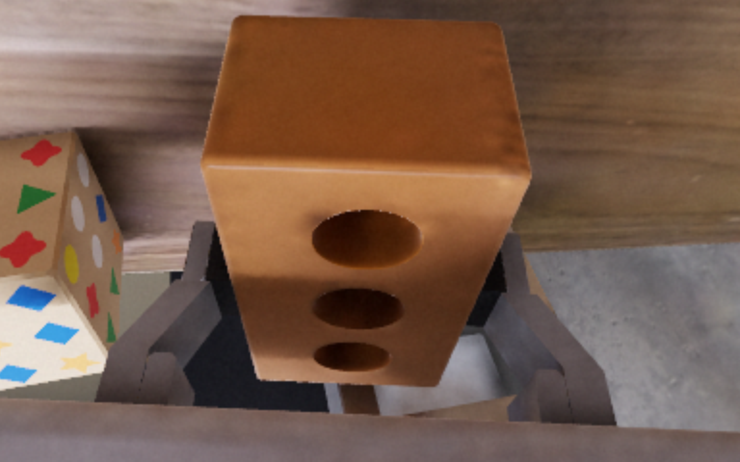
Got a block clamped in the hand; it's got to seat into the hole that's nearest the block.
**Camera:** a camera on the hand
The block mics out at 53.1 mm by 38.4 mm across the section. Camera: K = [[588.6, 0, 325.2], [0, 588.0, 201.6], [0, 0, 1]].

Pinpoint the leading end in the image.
[348, 324]
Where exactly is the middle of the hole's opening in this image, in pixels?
[448, 343]
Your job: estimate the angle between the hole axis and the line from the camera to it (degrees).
30.8°
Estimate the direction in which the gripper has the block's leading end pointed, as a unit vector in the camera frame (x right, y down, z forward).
[0.00, 0.59, 0.81]
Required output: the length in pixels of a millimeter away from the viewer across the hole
2.7
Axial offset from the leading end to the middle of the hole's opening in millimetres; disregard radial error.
13.9 mm
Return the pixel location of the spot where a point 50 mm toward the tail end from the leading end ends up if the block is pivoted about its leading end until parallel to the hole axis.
[357, 220]
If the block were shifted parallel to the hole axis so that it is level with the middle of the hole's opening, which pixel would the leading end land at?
[346, 345]
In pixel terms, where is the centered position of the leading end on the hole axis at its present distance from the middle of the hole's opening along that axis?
[456, 321]
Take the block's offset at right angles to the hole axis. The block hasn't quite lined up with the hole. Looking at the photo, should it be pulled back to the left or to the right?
It should be pulled back to the right.
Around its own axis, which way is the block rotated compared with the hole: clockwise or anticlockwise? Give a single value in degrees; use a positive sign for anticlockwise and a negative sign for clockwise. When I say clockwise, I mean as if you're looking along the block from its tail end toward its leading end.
-13.0
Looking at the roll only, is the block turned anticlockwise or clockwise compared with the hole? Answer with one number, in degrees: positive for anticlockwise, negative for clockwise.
-13.0
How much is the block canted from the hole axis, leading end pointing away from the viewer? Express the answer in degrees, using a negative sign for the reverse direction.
5.7
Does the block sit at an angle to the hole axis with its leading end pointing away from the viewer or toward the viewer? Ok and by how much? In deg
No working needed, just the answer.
away, 5.7°
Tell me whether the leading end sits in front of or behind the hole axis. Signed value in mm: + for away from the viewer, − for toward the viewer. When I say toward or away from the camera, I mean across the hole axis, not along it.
-10.3
